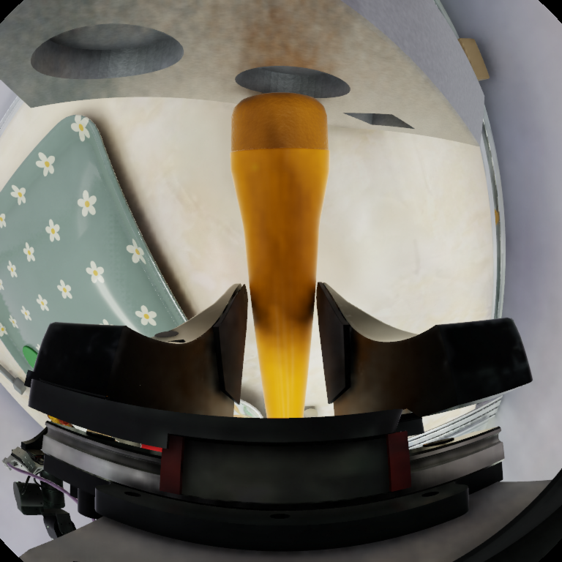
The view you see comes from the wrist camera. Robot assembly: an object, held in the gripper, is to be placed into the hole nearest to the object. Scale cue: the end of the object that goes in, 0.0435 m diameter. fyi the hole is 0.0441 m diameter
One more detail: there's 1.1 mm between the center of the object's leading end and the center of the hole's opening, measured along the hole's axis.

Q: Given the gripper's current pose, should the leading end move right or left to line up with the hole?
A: Right

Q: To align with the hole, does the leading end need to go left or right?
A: Right

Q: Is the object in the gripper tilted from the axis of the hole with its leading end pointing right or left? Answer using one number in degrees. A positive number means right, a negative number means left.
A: -6

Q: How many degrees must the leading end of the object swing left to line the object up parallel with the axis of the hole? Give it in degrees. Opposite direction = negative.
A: -6

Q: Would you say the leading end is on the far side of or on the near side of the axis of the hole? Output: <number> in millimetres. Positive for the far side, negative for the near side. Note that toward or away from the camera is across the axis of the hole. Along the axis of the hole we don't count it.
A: 20
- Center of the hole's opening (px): (292, 84)
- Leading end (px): (278, 96)
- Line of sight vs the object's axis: 77 deg
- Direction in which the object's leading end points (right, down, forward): [-0.02, -0.89, -0.45]
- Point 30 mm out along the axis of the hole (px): (285, 156)
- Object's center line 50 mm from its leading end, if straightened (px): (269, 198)
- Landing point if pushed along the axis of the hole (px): (278, 94)
